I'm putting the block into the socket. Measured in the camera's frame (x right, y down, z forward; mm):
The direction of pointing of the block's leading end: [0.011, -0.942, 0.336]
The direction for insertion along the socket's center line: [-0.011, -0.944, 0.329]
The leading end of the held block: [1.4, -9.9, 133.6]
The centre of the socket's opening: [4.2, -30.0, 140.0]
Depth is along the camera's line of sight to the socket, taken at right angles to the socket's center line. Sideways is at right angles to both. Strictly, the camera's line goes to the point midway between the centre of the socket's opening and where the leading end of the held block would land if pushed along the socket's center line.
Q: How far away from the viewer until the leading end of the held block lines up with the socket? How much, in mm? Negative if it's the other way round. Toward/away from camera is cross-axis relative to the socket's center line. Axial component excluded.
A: -0.5
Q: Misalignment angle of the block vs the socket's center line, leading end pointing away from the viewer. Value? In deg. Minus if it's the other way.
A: 0.5
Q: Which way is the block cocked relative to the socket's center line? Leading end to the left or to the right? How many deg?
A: 1.2° right
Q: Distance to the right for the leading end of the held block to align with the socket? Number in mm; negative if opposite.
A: 3.0
